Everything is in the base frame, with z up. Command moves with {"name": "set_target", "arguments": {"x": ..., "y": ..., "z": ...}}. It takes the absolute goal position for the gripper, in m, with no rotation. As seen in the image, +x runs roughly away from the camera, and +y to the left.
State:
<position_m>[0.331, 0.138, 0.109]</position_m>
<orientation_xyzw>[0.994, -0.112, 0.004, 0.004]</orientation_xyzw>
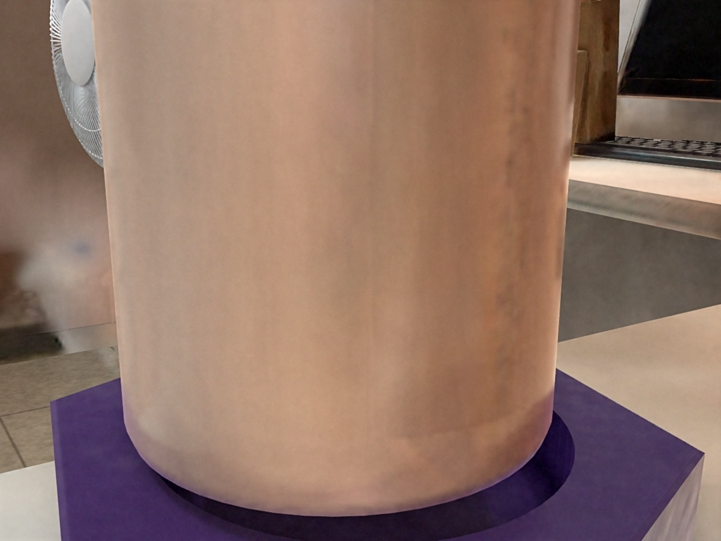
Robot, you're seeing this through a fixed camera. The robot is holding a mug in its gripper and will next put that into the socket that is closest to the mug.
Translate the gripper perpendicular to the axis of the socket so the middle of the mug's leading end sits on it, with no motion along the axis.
{"name": "set_target", "arguments": {"x": 0.335, "y": 0.134, "z": 0.109}}
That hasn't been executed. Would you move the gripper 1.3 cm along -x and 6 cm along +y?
{"name": "set_target", "arguments": {"x": 0.318, "y": 0.198, "z": 0.109}}
